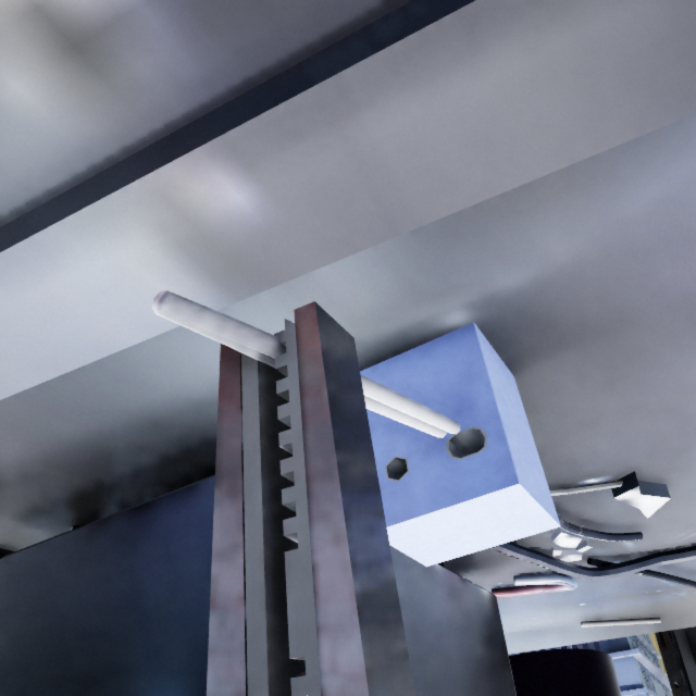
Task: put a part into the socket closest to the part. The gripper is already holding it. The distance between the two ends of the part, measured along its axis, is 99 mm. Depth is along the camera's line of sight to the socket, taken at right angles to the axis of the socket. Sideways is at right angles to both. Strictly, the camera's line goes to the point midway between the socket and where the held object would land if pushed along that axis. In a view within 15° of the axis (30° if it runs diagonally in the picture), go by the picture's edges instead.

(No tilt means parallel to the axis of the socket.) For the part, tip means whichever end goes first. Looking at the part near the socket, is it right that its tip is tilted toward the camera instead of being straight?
No
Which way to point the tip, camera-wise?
Toward the camera.
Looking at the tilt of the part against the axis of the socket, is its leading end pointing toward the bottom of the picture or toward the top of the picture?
up
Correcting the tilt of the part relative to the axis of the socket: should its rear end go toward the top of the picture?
yes
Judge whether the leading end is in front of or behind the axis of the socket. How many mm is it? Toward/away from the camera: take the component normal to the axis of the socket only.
behind, 1 mm
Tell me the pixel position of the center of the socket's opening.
[466, 443]
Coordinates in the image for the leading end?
[448, 430]
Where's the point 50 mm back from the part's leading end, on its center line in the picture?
[353, 387]
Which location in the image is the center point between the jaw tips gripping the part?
[288, 343]
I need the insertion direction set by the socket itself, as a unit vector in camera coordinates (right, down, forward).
[0.51, 0.48, 0.71]
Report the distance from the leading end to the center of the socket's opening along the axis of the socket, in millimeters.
8 mm
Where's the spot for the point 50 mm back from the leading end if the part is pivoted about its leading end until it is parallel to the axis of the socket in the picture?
[343, 326]
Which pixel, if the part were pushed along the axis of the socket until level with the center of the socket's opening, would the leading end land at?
[460, 442]
